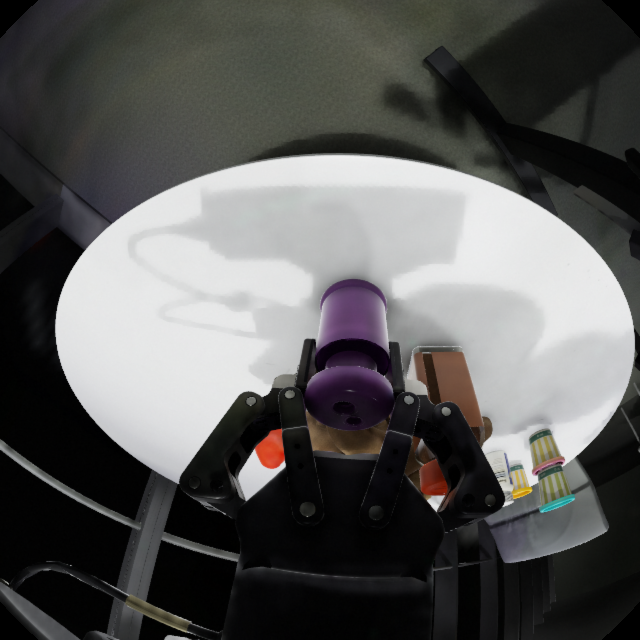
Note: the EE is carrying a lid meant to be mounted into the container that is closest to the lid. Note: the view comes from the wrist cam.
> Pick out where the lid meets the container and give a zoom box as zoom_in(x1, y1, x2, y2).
zoom_in(290, 320, 420, 450)
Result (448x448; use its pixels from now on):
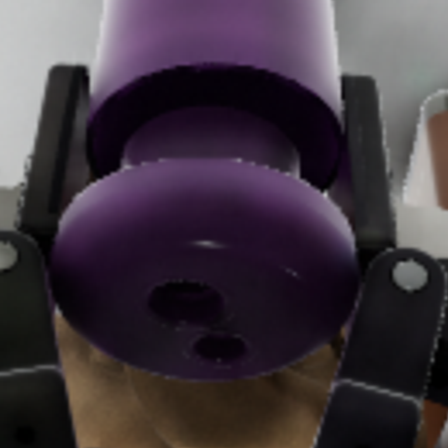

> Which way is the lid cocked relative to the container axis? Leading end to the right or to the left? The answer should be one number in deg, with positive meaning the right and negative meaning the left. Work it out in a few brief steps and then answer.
Leading end at [210, 168]
30 mm back along its center line: [200, 323]
If it were straight, that would be at [204, 326]
The difference has a component of 4.3 px to the left
At about 6.93 px/mm, that's 4.3 / 6.93 = 0.6 mm
Its tail end leans asin(0.6 / 30) = 1° that way, so its leading end points to the right
Answer: 1

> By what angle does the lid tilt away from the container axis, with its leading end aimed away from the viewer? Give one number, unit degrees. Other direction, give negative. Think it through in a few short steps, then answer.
If it were straight, the lid would be seen about 51° from end-on
It's seen about 49° from end-on
Its tail end leans 51 - 49 = 2° toward the viewer, so its leading end points away from the viewer
Answer: 2
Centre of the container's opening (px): [214, 155]
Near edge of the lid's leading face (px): [212, 105]
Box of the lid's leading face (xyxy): [122, 106, 299, 223]
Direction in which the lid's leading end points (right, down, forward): [0.12, -0.63, 0.77]
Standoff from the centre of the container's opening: 1.1 mm
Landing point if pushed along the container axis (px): [210, 163]
